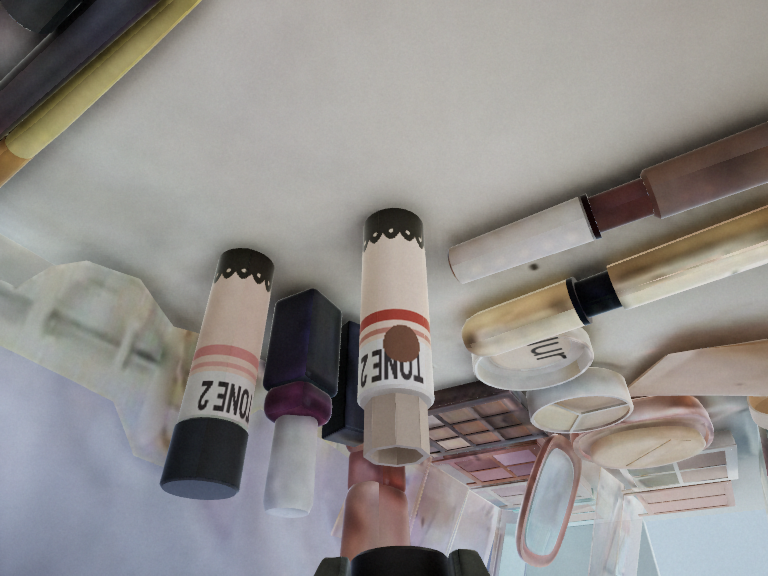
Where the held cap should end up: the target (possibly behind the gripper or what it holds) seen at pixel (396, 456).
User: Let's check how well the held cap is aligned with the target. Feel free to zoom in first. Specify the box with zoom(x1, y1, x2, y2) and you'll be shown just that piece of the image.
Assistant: zoom(300, 366, 510, 576)
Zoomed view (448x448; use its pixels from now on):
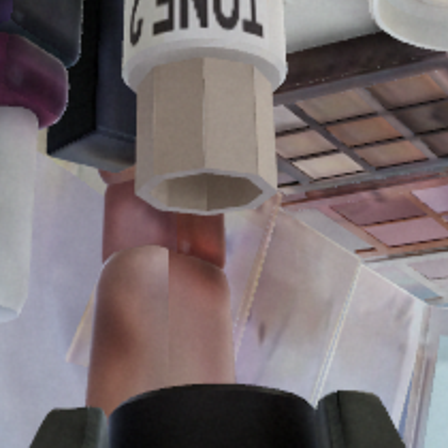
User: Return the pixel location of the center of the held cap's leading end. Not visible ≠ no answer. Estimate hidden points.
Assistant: (213, 412)
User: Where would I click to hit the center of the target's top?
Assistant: (206, 192)
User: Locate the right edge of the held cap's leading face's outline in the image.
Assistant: (319, 411)
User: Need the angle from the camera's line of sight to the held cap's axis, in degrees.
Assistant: 76°
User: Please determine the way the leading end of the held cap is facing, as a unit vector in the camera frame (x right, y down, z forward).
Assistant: [-0.01, -0.73, 0.68]
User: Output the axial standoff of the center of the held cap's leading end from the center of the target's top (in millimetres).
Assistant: 21.6 mm
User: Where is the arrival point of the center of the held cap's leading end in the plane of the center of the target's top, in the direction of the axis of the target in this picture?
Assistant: (209, 183)
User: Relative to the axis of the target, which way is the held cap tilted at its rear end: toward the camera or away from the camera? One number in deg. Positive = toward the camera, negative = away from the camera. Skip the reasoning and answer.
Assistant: 6
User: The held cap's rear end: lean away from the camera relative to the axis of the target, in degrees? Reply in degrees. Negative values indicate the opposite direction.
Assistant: -6
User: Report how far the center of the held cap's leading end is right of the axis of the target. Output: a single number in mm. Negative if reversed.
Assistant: 0.4
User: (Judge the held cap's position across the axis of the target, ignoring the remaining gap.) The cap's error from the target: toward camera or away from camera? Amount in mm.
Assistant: Toward camera, 3.1 mm.
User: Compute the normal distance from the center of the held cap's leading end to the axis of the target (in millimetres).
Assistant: 3.2 mm
